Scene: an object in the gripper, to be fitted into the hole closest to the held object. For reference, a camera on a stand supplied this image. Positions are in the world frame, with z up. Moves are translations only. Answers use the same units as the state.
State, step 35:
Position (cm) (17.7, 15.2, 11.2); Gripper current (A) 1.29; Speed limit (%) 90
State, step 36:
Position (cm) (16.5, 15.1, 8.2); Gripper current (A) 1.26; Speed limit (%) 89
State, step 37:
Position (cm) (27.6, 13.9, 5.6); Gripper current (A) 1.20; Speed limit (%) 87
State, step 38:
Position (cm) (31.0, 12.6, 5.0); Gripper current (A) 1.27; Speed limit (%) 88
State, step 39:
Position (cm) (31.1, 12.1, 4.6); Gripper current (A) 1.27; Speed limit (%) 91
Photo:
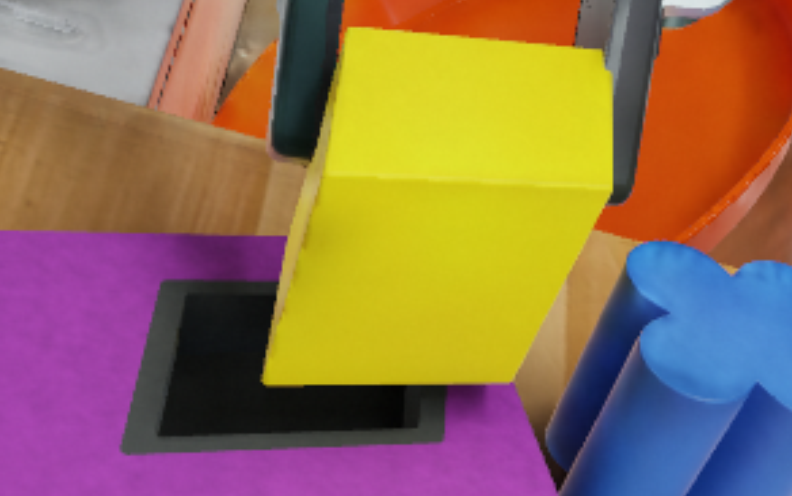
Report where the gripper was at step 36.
(16.5, 15.1, 8.2)
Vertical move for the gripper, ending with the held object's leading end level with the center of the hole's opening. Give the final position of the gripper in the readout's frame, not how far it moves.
(31.1, 12.1, 3.8)
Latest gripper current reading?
1.27 A
